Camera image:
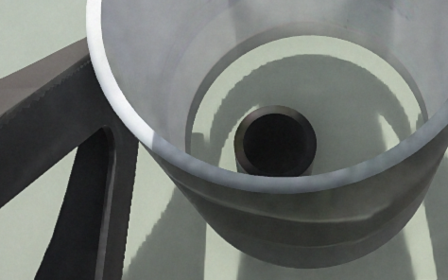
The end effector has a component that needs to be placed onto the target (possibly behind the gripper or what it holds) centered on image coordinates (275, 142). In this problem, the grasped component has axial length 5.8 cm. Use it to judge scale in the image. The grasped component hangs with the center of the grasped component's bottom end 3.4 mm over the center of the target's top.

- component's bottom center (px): (307, 141)
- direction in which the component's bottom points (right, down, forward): [0.06, 0.31, 0.95]
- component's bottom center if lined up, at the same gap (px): (275, 136)
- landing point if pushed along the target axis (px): (306, 146)
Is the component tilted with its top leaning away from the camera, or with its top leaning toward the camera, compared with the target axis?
toward
